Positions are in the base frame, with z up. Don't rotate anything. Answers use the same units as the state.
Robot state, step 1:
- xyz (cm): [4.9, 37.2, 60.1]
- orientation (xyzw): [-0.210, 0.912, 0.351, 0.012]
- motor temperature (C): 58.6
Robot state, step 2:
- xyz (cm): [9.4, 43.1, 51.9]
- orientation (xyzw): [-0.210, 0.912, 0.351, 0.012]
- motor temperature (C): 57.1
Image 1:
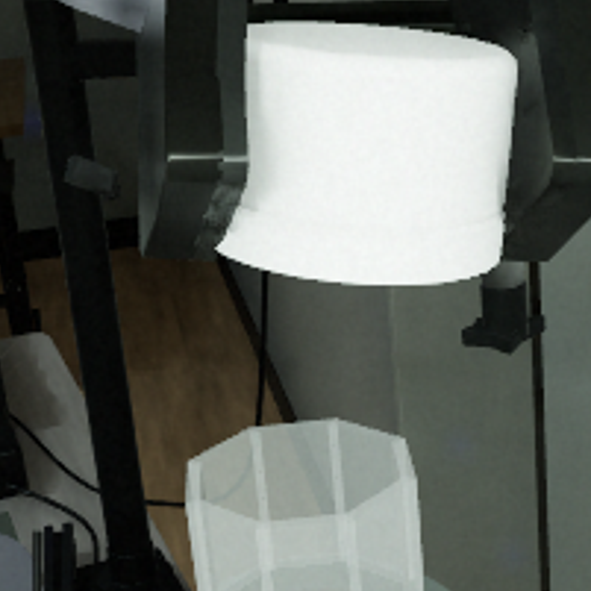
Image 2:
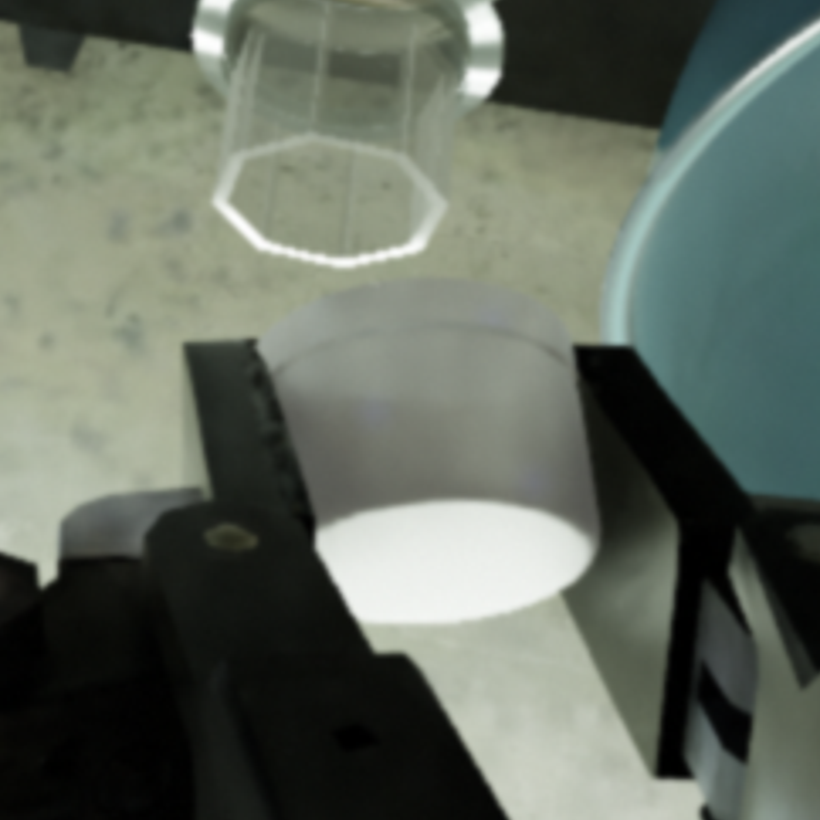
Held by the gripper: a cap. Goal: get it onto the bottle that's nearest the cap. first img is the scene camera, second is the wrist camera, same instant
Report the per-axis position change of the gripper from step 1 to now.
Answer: [4.5, 5.9, -8.2]
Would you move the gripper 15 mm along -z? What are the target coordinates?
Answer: [9.4, 43.1, 50.4]
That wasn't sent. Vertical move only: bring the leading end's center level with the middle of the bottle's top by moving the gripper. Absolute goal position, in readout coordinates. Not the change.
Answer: [9.4, 43.1, 49.9]
